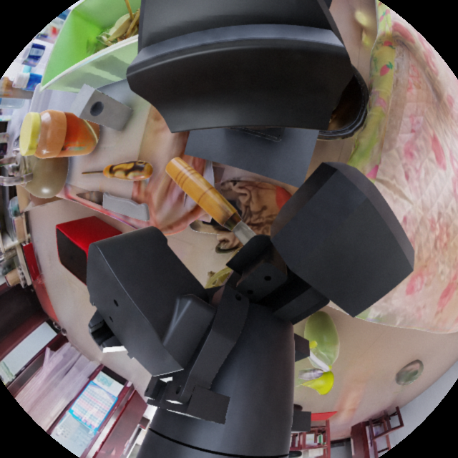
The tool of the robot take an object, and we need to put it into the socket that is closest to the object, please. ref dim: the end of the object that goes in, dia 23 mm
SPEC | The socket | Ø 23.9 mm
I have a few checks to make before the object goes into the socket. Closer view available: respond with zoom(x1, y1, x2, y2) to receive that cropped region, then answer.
zoom(30, 20, 260, 250)
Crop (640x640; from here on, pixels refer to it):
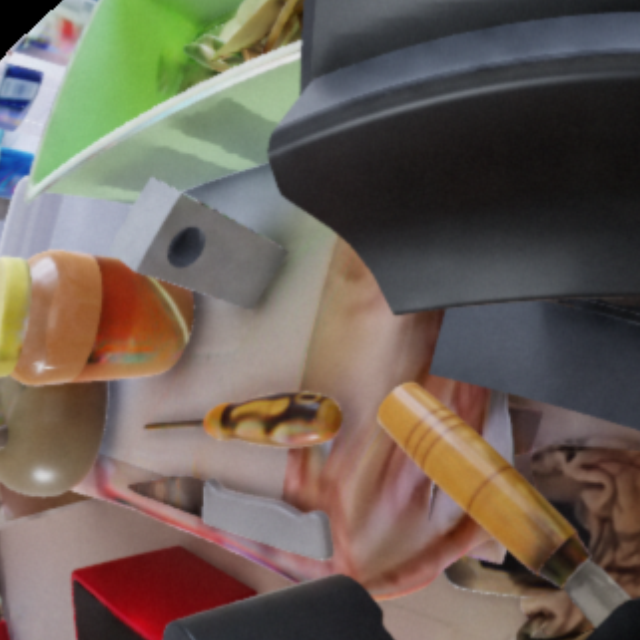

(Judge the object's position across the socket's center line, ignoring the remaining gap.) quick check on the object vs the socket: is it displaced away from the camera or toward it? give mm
toward the camera, 3.6 mm

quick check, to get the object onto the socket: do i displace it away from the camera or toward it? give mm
away from the camera, 3.6 mm

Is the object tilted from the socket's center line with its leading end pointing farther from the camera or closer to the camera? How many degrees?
Farther, 9 deg

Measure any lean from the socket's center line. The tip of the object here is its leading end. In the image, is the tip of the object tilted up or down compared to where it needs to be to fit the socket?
up

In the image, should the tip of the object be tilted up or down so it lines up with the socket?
down
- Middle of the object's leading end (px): (399,404)
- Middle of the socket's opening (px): (186,247)
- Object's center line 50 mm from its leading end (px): (487,487)
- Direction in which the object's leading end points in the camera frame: [-0.71, -0.69, 0.11]
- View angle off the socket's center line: 38 deg
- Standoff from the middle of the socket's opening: 167.0 mm
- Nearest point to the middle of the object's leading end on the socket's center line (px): (404,403)
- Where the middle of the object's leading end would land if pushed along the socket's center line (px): (181,247)
